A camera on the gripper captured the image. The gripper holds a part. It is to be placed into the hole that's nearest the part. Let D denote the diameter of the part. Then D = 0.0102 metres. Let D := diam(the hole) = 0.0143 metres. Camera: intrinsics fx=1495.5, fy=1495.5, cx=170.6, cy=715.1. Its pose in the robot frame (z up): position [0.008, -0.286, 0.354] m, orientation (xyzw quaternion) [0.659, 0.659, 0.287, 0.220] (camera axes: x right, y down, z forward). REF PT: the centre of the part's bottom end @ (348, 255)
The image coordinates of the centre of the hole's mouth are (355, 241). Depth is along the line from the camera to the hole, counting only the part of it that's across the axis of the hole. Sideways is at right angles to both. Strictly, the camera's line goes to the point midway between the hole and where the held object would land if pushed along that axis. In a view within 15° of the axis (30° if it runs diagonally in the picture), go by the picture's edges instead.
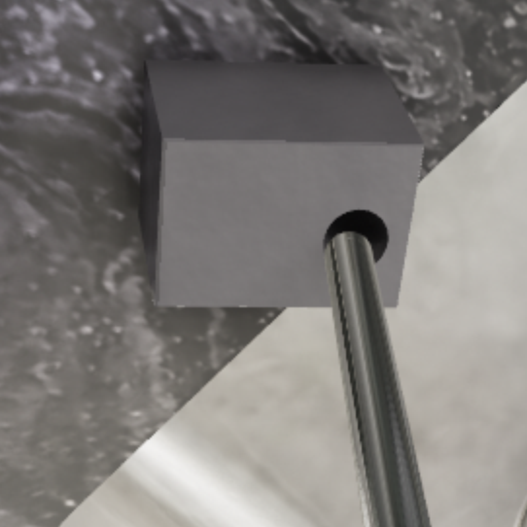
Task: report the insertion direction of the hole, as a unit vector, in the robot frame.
[0.00, 0.00, -1.00]
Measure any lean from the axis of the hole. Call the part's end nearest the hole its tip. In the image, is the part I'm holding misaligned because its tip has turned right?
Yes
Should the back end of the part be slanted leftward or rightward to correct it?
It should be slanted rightward.
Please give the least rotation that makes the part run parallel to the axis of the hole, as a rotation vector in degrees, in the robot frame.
[-7, 4, 0]
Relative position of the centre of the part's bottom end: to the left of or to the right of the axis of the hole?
left
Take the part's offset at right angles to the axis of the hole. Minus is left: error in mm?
-3 mm
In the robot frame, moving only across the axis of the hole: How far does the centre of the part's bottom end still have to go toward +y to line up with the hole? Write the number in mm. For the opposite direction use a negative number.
3
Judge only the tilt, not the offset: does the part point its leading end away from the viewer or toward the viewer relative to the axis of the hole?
away
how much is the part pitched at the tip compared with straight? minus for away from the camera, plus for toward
-6°
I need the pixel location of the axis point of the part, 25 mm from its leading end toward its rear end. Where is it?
(356, 301)
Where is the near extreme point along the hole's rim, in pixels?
(344, 213)
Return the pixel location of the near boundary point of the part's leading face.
(339, 233)
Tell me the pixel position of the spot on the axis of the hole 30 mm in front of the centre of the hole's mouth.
(382, 305)
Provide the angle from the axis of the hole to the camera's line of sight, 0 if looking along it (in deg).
27°
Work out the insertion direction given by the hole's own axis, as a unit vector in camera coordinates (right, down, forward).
[-0.09, -0.67, 0.74]
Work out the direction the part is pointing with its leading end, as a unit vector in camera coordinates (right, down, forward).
[0.03, -0.62, 0.79]
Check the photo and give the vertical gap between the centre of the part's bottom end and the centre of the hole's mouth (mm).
6 mm
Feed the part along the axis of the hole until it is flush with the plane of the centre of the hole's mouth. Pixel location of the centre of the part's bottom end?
(343, 242)
